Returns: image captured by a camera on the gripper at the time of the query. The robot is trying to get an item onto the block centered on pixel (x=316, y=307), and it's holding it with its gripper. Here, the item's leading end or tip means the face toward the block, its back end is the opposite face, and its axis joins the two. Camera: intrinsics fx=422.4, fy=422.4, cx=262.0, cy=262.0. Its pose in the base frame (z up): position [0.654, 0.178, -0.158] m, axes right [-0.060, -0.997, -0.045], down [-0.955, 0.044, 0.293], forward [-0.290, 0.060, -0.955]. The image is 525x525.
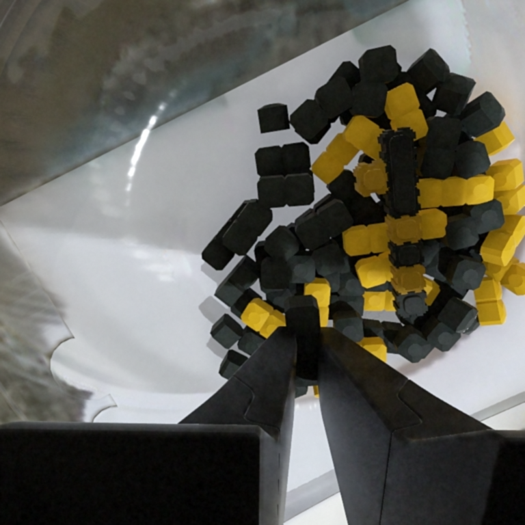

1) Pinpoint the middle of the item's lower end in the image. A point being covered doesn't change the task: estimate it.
x=303, y=334

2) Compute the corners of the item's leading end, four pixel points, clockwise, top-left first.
x=283, y=296, x=316, y=293, x=321, y=370, x=290, y=372

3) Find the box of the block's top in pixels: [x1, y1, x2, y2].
[303, 284, 330, 329]

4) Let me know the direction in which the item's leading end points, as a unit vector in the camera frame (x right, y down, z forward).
[0.02, -0.35, 0.94]

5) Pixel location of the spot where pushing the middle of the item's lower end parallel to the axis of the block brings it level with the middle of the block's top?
x=300, y=309

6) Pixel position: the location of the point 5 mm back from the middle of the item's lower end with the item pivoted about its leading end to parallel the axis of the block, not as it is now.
x=304, y=343

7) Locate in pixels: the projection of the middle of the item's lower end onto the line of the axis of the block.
x=321, y=332

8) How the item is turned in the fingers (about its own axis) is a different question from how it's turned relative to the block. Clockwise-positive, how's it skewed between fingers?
-7°

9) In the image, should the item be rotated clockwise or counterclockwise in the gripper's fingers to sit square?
clockwise

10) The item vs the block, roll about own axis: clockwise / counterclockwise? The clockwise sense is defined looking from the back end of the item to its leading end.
counterclockwise

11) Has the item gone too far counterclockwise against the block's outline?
Yes

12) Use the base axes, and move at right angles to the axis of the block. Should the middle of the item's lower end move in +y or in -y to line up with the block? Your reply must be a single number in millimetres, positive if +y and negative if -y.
-4.9

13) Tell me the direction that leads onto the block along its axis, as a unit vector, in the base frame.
[0.00, 0.00, -1.00]

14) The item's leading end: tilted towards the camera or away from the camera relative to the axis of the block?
towards

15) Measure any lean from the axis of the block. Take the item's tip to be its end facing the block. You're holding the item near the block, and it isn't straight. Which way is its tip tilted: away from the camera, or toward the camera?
toward

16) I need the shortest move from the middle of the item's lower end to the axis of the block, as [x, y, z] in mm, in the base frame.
[0.5, -4.9, 0.0]

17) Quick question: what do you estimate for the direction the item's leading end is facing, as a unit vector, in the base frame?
[0.07, 0.02, -1.00]

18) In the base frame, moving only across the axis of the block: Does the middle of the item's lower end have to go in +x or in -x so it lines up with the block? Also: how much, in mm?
+x, 0.5 mm
